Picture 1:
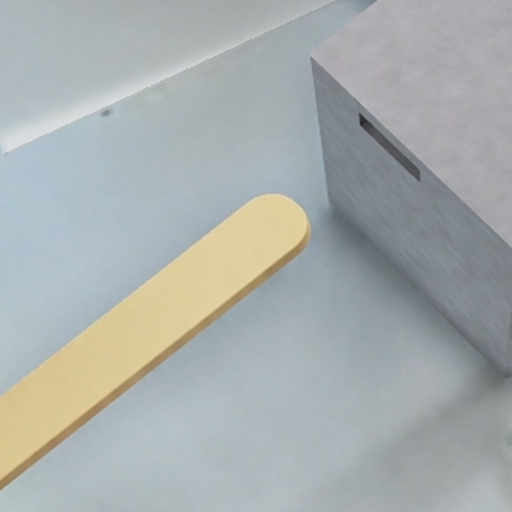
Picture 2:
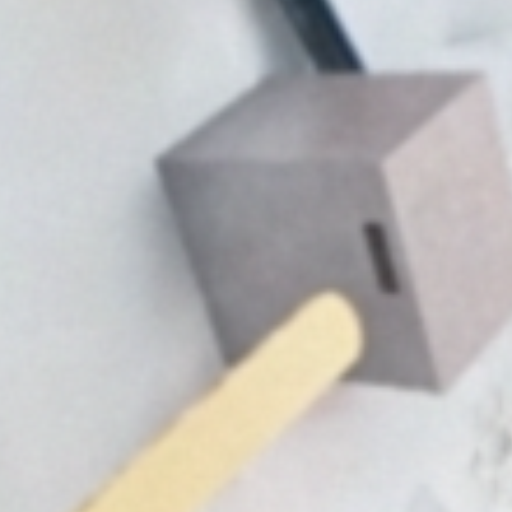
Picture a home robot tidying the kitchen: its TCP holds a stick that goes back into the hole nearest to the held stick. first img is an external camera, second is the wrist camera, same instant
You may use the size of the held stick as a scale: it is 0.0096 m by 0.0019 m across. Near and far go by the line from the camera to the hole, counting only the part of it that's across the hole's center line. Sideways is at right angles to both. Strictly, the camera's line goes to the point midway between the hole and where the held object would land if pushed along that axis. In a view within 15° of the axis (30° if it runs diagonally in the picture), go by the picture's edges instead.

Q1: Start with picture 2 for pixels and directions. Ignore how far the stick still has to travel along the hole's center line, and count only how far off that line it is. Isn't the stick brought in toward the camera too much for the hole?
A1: Yes
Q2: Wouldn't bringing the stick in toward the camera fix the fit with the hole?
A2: No
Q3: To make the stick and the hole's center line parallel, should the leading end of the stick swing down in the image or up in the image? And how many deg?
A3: up, 1 degree
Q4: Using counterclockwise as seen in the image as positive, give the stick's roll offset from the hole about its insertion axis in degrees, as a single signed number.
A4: 14
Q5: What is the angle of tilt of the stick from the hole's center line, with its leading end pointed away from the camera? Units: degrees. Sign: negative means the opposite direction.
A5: -1
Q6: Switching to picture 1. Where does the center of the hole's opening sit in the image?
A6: (389, 147)
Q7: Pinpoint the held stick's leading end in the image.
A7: (298, 207)
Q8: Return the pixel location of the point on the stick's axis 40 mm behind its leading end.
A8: (35, 415)
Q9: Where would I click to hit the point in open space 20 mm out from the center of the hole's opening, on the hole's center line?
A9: (262, 246)
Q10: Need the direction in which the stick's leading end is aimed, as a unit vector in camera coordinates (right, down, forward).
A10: [0.79, -0.61, 0.08]
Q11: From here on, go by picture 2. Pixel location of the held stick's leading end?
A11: (348, 315)
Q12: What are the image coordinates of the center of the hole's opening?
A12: (381, 258)
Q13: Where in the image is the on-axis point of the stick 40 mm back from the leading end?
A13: (159, 491)
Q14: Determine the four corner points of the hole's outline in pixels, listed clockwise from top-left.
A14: (361, 222), (381, 223), (401, 294), (380, 292)
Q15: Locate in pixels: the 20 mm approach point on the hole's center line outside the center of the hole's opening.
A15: (303, 333)
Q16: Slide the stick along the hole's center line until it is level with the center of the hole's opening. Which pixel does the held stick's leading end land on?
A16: (402, 262)
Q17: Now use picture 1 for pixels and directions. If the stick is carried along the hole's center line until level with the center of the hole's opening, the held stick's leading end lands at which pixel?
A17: (390, 135)
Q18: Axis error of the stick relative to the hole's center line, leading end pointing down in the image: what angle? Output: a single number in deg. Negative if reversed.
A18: 0
